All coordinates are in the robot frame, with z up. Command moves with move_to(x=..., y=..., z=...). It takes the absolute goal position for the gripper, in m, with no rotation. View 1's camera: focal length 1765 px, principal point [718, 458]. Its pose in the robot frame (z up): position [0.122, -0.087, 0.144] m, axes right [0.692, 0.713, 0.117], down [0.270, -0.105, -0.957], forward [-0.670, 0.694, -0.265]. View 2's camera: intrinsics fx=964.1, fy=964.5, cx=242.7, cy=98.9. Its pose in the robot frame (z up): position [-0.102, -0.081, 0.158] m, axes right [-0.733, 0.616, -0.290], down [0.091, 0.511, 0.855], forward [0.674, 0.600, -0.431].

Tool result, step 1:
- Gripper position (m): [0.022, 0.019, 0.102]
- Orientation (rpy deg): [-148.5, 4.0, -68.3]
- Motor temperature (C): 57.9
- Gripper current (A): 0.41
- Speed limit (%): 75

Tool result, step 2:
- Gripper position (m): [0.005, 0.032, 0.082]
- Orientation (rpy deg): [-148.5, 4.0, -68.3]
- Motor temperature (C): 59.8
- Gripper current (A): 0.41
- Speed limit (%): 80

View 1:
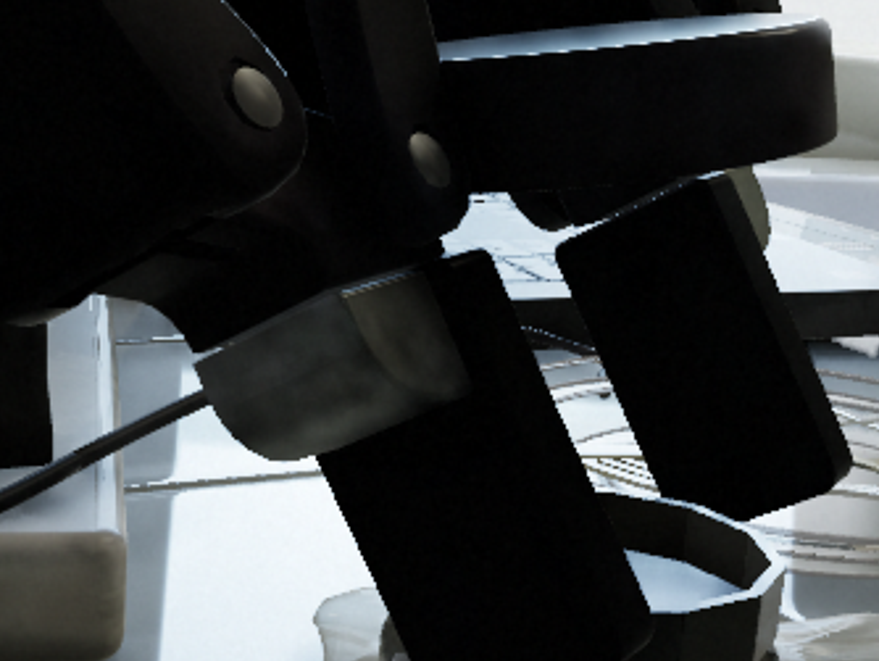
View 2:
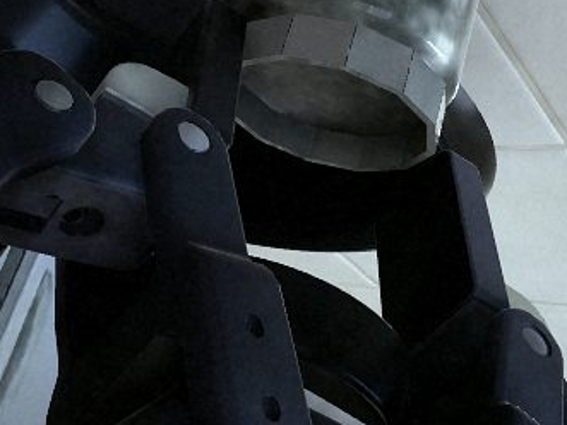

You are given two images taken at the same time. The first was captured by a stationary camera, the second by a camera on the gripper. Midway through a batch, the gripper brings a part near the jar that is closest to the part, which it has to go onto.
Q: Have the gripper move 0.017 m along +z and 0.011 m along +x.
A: move_to(x=0.016, y=0.032, z=0.099)
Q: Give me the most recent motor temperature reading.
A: 59.8 C
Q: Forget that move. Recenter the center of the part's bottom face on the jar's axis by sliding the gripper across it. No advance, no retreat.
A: move_to(x=0.007, y=0.034, z=0.082)
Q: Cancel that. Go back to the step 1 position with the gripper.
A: move_to(x=0.022, y=0.019, z=0.102)
